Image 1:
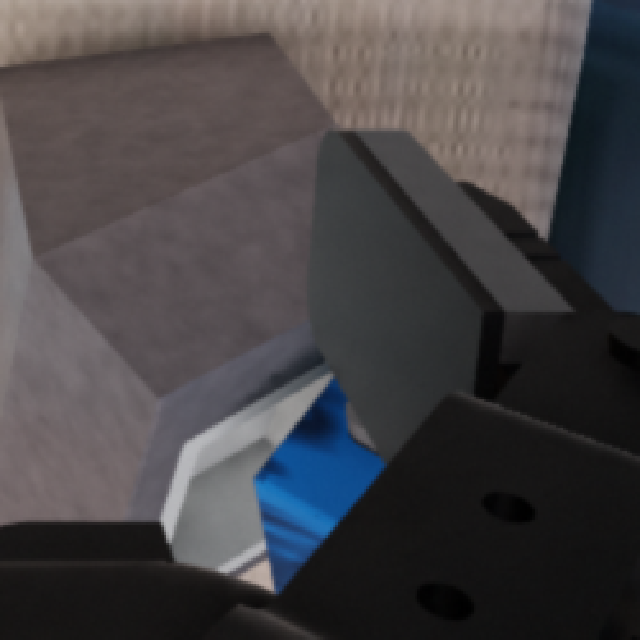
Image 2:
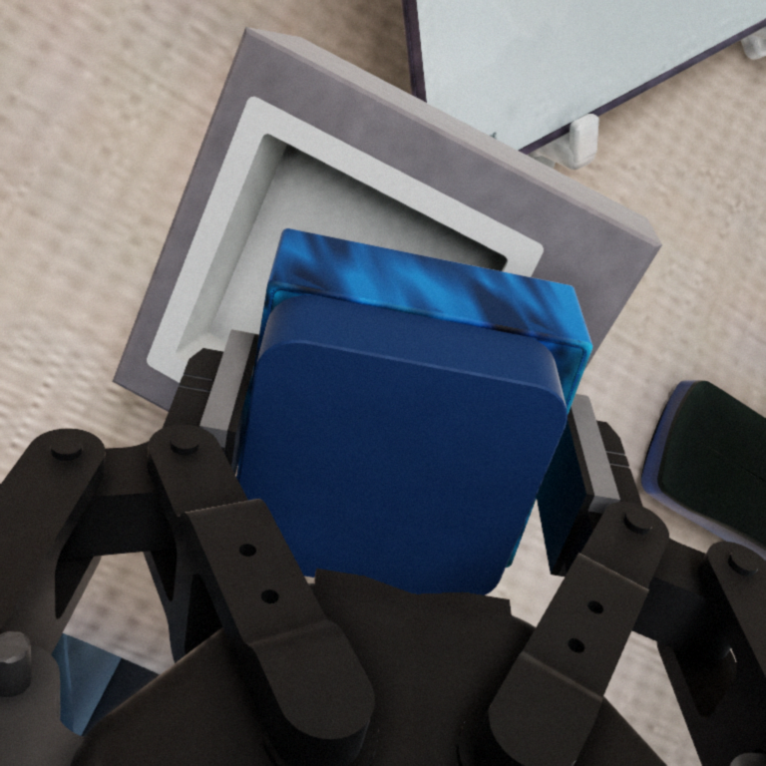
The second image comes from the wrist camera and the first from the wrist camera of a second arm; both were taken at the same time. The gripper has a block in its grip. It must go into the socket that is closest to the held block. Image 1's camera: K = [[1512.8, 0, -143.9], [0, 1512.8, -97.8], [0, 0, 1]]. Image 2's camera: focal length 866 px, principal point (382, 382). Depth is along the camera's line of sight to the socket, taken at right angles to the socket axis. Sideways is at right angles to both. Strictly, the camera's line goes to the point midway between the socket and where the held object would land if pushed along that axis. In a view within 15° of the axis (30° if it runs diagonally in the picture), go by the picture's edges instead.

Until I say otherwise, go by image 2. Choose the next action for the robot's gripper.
Tilt the block's tail end 10° to the left and 16° toward the top of the picture, pivoting on its leading end. Roll it 12° clockwise, as seen from its tail end. Move the block 21.2 mm to the left and 9.6 mm toward the top of the picture. Then push it straight in.

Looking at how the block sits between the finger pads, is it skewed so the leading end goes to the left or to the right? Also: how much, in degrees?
0°

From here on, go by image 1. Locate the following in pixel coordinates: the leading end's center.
(346, 470)

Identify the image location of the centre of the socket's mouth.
(272, 472)

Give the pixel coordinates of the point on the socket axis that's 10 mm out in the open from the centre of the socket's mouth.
(301, 503)

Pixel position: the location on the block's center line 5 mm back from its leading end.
(365, 481)

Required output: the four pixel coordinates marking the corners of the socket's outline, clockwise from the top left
(201, 442), (400, 332), (331, 498), (147, 611)

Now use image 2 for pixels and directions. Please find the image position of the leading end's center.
(403, 377)

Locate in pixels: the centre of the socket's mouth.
(335, 315)

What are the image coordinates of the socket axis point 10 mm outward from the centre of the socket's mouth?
(325, 325)

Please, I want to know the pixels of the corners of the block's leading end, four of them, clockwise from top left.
(282, 223), (587, 287), (501, 500), (244, 454)

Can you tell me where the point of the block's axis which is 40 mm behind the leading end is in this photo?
(403, 492)

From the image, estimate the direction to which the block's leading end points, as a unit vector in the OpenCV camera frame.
[0.02, -0.57, 0.82]

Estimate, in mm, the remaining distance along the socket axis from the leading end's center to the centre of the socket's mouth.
17.6 mm

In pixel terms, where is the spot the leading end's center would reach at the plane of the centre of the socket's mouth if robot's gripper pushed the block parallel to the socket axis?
(416, 356)

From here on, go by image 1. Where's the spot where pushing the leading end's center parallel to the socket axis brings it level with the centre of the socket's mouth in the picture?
(292, 415)
